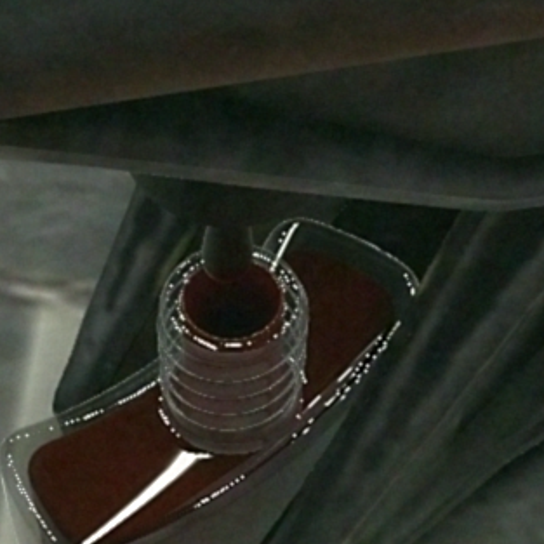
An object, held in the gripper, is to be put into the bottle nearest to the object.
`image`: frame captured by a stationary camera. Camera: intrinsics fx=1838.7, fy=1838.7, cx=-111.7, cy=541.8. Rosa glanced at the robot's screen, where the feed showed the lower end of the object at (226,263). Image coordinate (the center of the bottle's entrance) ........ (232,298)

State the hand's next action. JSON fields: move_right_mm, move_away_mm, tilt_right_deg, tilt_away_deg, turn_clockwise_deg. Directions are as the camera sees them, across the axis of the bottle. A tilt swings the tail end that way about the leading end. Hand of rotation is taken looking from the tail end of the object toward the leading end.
{"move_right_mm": 0.5, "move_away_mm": -1.8, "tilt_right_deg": 0, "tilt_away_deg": 13, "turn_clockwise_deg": 0}
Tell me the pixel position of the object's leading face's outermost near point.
(225,286)
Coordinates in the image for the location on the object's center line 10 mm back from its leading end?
(228,212)
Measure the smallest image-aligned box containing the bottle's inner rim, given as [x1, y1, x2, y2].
[184, 259, 279, 338]
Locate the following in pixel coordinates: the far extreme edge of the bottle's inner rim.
(233,258)
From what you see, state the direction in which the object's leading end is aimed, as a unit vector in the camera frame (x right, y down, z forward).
[0.16, 0.22, 0.96]
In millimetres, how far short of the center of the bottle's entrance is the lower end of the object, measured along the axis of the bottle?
2 mm
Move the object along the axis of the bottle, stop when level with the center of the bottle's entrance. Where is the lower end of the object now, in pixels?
(226,278)
